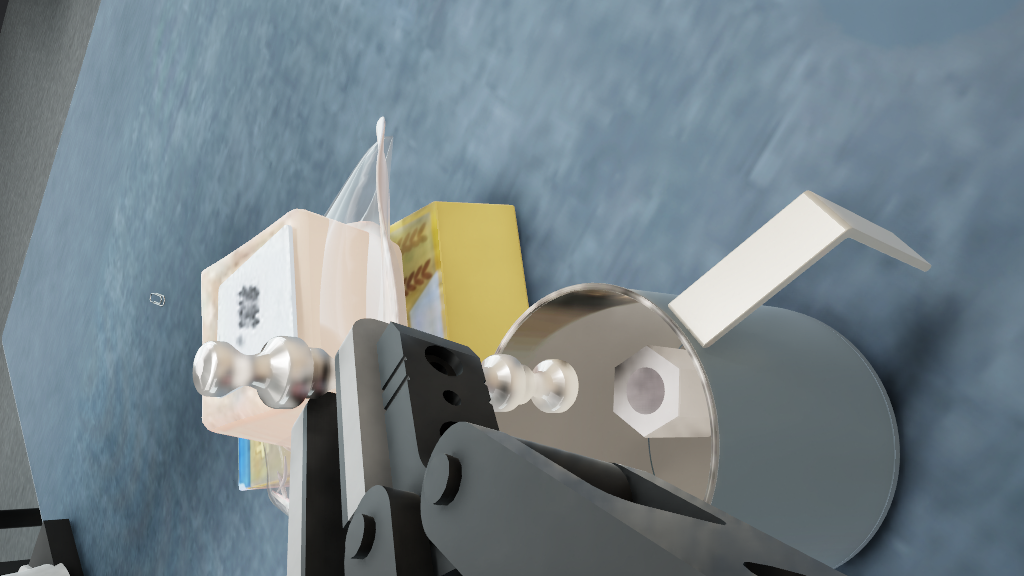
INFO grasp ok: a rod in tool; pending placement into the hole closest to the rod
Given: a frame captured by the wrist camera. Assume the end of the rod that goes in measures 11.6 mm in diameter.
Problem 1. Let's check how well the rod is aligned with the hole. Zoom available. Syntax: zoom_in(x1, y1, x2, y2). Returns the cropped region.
zoom_in(410, 206, 780, 576)
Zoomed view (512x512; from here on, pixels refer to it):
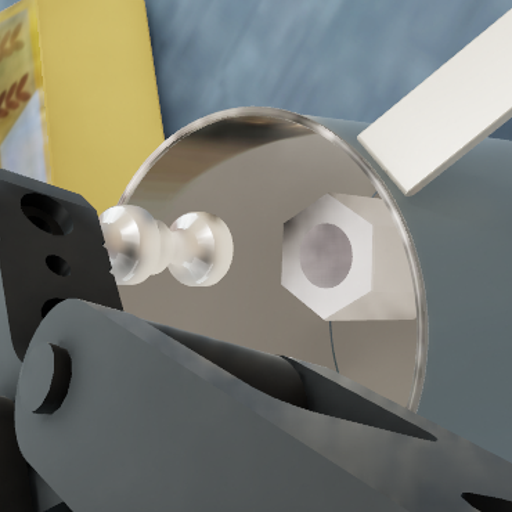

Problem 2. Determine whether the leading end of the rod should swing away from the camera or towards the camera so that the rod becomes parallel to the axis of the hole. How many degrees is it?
towards, 0.2 degrees

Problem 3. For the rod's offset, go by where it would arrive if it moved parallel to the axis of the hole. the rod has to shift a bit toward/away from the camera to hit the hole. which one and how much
away, 9 mm

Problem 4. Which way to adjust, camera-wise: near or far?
Far.
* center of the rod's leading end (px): (207, 249)
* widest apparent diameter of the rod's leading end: 74 px
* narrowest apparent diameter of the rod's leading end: 55 px
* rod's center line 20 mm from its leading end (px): (116, 244)
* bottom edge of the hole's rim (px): (324, 288)
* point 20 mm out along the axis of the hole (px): (259, 251)
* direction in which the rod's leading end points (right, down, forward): [0.71, 0.12, 0.70]
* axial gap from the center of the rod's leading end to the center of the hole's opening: 44 mm
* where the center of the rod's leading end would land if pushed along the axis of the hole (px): (366, 258)
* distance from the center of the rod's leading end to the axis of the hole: 9 mm
